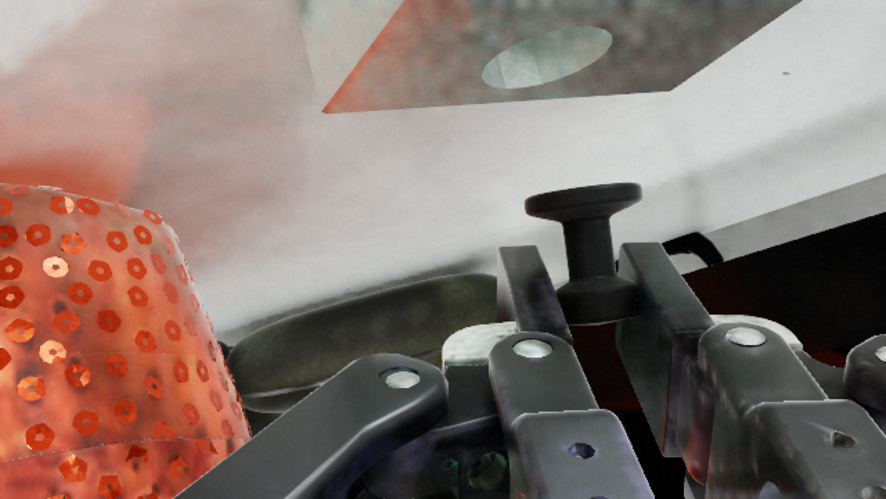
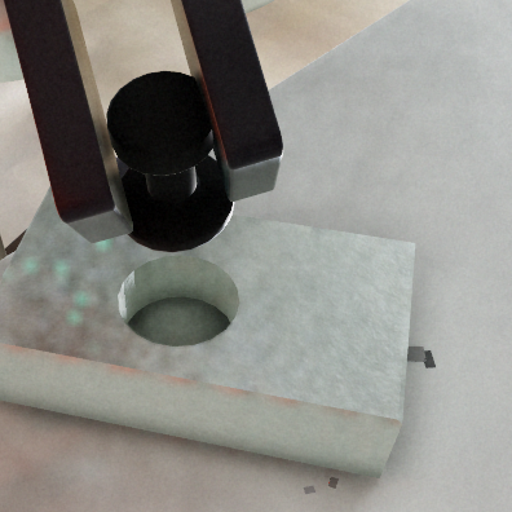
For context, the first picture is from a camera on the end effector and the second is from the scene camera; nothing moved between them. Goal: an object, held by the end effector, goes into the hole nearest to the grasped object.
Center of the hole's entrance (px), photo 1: (546, 59)
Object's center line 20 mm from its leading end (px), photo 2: (162, 119)
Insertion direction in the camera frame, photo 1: [-0.24, -0.95, 0.20]
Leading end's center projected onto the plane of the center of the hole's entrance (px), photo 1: (544, 60)
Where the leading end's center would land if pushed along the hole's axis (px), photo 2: (177, 300)
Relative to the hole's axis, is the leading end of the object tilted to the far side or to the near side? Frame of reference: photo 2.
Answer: Far side
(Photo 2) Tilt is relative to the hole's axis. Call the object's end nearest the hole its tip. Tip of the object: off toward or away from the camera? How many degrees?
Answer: Away, 11.3°
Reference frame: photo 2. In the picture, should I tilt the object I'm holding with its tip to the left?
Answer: Yes
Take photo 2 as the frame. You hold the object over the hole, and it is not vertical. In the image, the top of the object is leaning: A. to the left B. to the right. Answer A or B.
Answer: A
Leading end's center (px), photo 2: (175, 204)
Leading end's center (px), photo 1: (581, 190)
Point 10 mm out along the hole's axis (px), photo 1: (562, 112)
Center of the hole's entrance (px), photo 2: (178, 298)
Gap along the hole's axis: 24.1 mm
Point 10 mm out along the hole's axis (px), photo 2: (177, 262)
